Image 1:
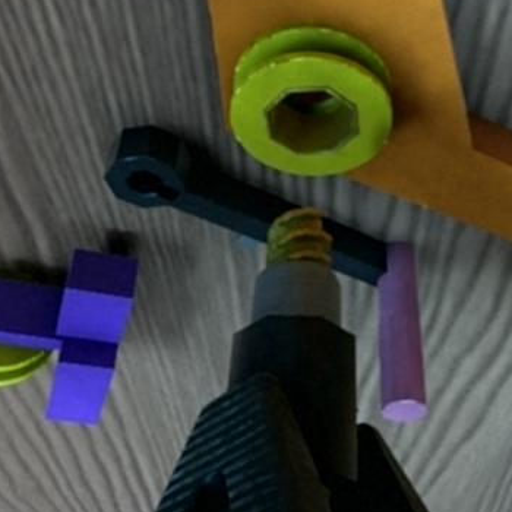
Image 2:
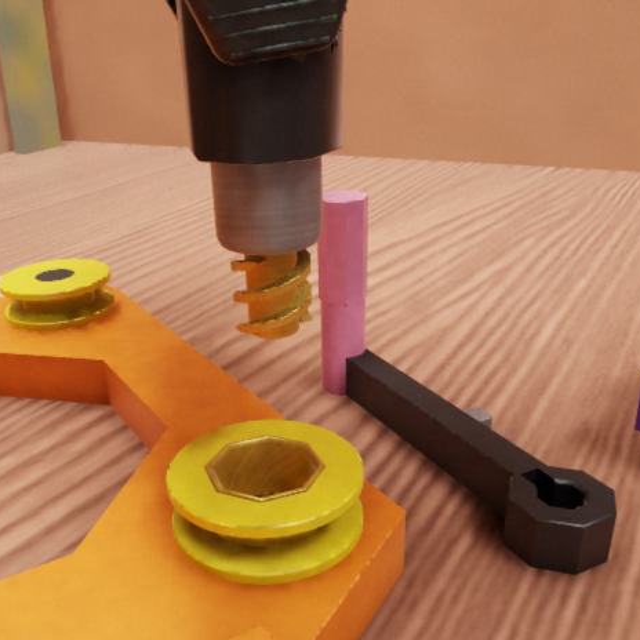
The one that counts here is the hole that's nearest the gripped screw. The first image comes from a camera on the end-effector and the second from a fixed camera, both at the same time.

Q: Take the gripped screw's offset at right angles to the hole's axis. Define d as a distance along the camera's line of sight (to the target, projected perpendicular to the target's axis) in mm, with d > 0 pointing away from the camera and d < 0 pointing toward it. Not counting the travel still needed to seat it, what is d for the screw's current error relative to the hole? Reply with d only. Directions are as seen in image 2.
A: 1.4

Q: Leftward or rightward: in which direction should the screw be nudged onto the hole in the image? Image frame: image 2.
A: Leftward

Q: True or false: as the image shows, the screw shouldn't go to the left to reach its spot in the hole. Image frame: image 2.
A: False

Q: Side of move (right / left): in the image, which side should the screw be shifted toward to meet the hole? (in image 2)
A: Left
